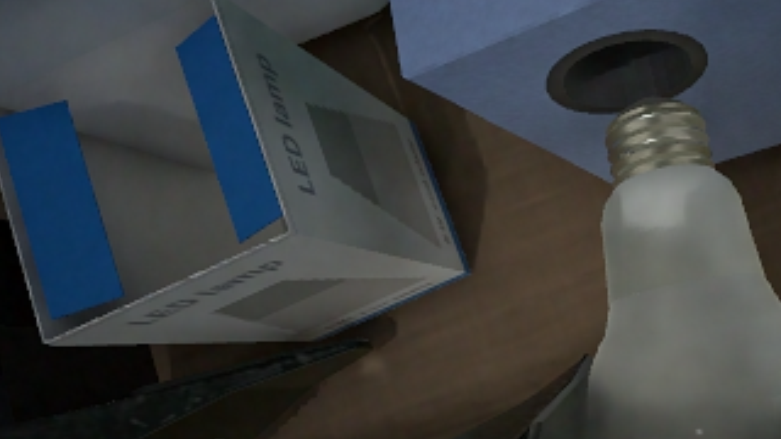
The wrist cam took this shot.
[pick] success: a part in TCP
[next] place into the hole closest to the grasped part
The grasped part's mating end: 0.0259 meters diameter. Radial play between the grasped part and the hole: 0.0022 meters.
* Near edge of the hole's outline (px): [619, 42]
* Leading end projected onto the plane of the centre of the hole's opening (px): [647, 97]
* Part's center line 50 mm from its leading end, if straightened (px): [690, 295]
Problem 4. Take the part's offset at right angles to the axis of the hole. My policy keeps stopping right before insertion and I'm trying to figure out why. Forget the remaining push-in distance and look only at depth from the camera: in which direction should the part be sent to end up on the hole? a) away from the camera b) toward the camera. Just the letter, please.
b
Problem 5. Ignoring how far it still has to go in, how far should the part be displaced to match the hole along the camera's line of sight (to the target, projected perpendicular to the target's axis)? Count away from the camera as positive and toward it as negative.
-12.7 mm
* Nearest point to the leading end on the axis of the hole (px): [629, 85]
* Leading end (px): [649, 104]
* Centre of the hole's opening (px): [628, 77]
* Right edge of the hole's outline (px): [692, 63]
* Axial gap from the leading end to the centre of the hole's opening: 1.9 mm
